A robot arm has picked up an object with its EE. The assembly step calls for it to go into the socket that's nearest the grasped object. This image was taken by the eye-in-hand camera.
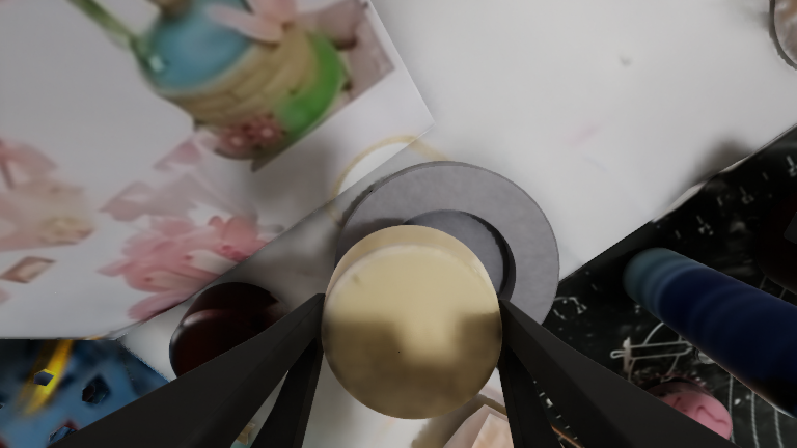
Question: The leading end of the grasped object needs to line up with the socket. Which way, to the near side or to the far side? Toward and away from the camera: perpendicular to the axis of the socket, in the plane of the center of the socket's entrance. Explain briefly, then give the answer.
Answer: Leading end at (410, 307), socket at (445, 276)
Gap along the axis ≈ 34.2 mm
Pushed straight in, it lands at (410, 274)
Its miss has a component of 6.0 px to the near side
Scale that way ≈ 1.92 px/mm
Offset = 6.0 / 1.92 = 3.1 mm
Answer: Far side

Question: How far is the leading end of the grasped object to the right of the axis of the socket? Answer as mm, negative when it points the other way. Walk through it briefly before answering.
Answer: Leading end at (410, 307), socket at (445, 276)
Gap along the axis ≈ 34.2 mm
Pushed straight in, it lands at (410, 274)
Its miss has a component of 34.1 px left
Scale that way ≈ 2.06 px/mm
Offset = 34.1 / 2.06 = 16.6 mm
Answer: -16.6

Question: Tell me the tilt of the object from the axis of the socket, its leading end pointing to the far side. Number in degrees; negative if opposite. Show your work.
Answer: If it were straight, the object would be seen about 27° from end-on
It's seen about 17° from end-on
Its back end leans 27 - 17 = 10° to the near side, so its leading end points to the far side
Answer: +10

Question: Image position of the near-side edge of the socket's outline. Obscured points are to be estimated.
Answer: (438, 208)

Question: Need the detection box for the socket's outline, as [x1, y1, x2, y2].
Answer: [376, 209, 515, 337]

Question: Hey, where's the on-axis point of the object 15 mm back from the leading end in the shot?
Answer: (410, 321)

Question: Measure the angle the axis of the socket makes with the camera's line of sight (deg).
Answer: 23

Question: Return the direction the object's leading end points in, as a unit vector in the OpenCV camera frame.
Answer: [0.04, -0.05, 1.00]

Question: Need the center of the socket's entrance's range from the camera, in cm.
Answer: 16.6 cm

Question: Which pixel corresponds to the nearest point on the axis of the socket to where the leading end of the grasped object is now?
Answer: (453, 310)

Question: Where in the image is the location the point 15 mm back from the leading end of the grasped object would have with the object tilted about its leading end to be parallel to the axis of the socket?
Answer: (410, 328)
